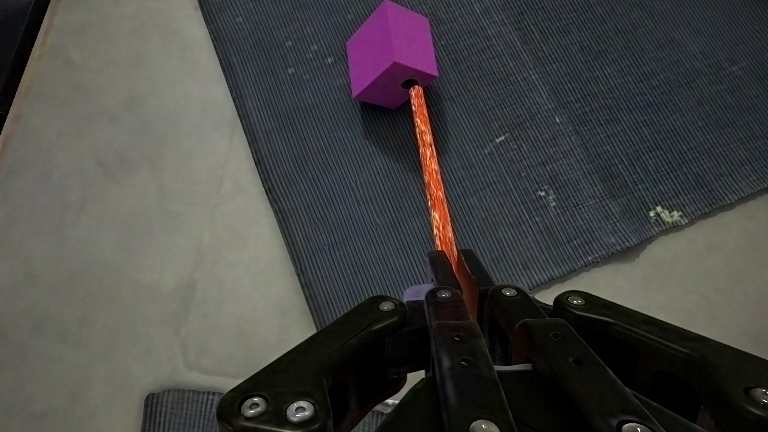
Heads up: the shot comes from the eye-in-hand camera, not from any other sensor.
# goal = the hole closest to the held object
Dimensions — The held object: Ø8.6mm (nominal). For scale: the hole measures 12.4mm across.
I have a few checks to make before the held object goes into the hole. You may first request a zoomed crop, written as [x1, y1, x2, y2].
[360, 50, 460, 150]
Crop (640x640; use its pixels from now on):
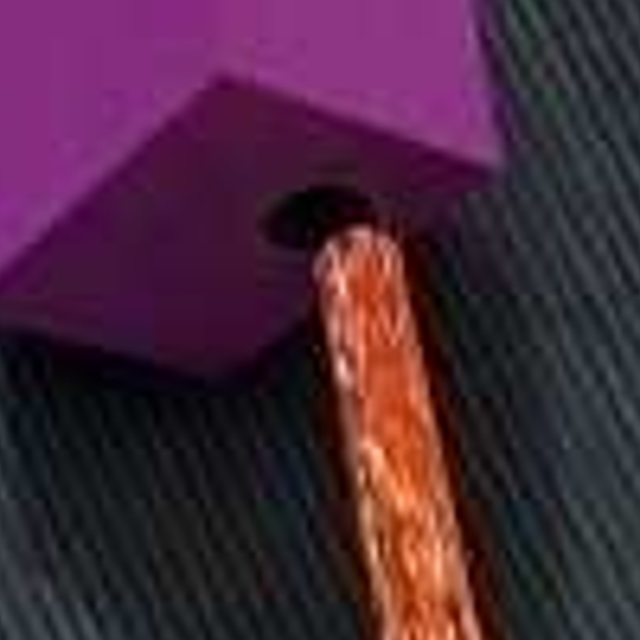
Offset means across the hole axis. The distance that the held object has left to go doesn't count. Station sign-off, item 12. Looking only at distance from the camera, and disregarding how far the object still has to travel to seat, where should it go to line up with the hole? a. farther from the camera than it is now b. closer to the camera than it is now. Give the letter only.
a
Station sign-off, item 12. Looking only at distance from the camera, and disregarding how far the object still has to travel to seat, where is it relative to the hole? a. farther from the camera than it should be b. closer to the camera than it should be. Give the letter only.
b
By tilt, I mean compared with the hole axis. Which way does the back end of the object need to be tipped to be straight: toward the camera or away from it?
The back end needs to be tipped away from the camera.
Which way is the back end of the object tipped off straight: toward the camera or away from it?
The back end is tipped toward the camera.
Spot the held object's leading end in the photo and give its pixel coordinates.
(357, 263)
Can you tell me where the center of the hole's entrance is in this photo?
(318, 219)
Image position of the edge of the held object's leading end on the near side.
(351, 226)
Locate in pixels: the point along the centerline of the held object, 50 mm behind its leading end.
(416, 570)
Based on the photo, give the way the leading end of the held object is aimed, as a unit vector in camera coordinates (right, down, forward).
[-0.05, -0.75, 0.66]
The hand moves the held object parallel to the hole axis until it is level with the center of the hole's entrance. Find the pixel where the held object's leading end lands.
(345, 185)
